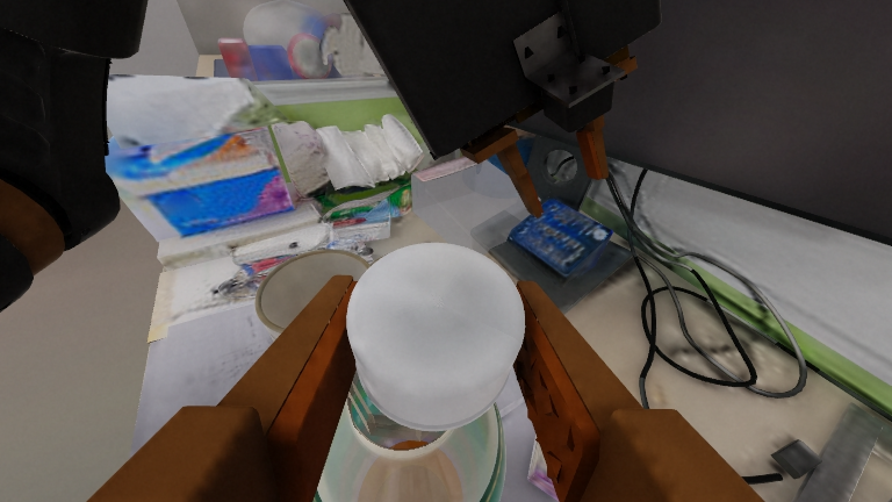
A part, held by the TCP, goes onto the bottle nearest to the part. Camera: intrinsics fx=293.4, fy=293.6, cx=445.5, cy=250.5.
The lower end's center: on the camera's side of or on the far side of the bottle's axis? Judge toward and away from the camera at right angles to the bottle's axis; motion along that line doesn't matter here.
Far side
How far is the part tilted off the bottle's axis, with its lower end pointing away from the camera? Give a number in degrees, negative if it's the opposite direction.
4.2
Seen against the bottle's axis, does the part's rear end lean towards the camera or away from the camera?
Towards
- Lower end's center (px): [434, 346]
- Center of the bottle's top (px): [406, 363]
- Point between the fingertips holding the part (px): [435, 306]
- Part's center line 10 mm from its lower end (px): [436, 320]
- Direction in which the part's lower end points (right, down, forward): [-0.06, 0.69, 0.72]
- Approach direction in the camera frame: [-0.07, 0.74, 0.67]
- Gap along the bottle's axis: 4.2 mm
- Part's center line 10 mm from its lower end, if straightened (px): [437, 316]
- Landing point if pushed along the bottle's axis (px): [433, 356]
